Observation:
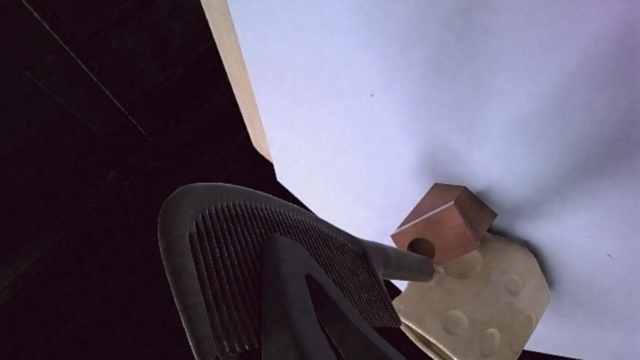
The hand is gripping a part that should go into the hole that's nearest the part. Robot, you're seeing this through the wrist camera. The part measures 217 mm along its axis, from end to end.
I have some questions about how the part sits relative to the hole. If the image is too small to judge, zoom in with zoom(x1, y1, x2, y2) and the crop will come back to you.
zoom(340, 220, 480, 360)
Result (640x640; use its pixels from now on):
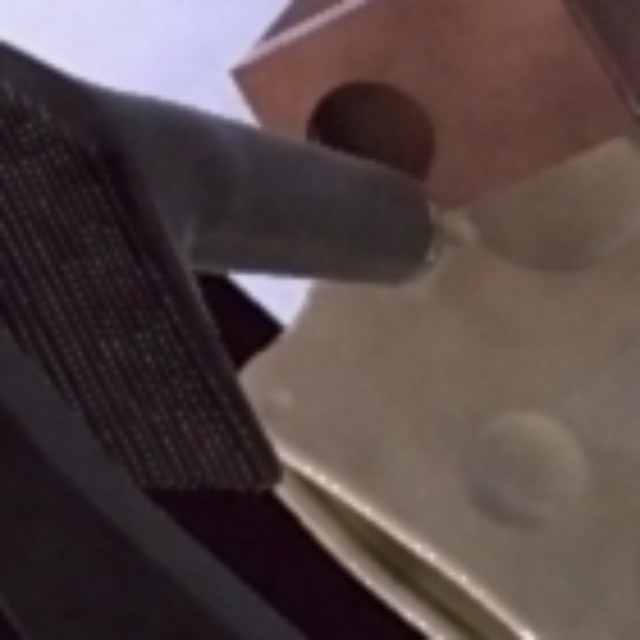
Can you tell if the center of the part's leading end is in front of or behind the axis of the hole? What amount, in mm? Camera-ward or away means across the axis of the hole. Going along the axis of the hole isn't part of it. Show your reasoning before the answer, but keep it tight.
Leading end at (389, 228), hole at (370, 141)
Gap along the axis ≈ 13.3 mm
Pushed straight in, it lands at (396, 206)
Its miss has a component of 50.1 px away from the viewer
Scale that way ≈ 5.73 px/mm
Offset = 50.1 / 5.73 = 8.7 mm
=> Behind, 8.7 mm
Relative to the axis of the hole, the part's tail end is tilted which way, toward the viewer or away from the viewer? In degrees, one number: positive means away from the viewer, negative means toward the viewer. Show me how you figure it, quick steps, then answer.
Leading end at (389, 228)
50 mm back along its center line: (275, 209)
If it were straight, that would be at (354, 333)
The difference has a component of 72.7 px toward the viewer
At about 7.18 px/mm, that's 72.7 / 7.18 = 10.1 mm
Its tail end leans asin(10.1 / 50) = 12° that way, so its leading end points away from the viewer
=> -12
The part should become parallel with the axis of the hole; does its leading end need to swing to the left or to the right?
Left
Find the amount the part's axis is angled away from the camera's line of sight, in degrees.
17°
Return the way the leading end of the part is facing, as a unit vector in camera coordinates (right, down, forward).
[0.55, 0.26, 0.79]
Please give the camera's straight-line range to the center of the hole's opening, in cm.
28.2 cm
